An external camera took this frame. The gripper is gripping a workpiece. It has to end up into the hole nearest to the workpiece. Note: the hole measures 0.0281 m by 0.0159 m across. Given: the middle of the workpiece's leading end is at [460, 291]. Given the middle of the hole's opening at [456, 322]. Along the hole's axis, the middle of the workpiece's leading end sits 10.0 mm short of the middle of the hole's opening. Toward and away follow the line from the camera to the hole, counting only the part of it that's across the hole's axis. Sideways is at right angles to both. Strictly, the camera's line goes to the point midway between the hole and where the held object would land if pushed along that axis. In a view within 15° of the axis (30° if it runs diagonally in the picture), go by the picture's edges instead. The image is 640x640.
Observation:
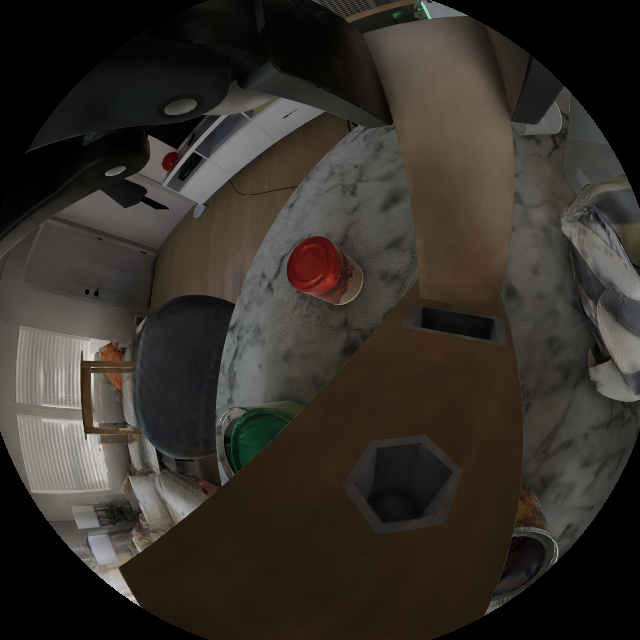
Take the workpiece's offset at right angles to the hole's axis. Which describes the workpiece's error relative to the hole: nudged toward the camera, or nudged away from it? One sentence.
It's nudged away from the camera.
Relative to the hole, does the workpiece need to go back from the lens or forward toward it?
Forward toward the lens, 2.7 mm.
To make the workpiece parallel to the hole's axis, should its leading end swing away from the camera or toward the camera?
Toward
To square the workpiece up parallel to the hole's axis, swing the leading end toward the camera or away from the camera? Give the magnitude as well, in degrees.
21° toward
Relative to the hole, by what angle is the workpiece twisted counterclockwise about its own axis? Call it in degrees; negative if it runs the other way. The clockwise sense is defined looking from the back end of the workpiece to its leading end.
-2
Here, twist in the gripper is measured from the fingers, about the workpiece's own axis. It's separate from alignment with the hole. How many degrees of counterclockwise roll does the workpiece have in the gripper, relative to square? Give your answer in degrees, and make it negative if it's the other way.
+1
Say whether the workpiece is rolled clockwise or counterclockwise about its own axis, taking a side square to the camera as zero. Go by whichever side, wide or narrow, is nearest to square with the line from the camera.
Clockwise
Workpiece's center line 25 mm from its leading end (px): [463, 220]
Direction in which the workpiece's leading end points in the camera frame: [0.32, 0.68, 0.66]
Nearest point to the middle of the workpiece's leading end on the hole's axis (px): [460, 294]
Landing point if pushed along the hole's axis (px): [457, 319]
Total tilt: 21°
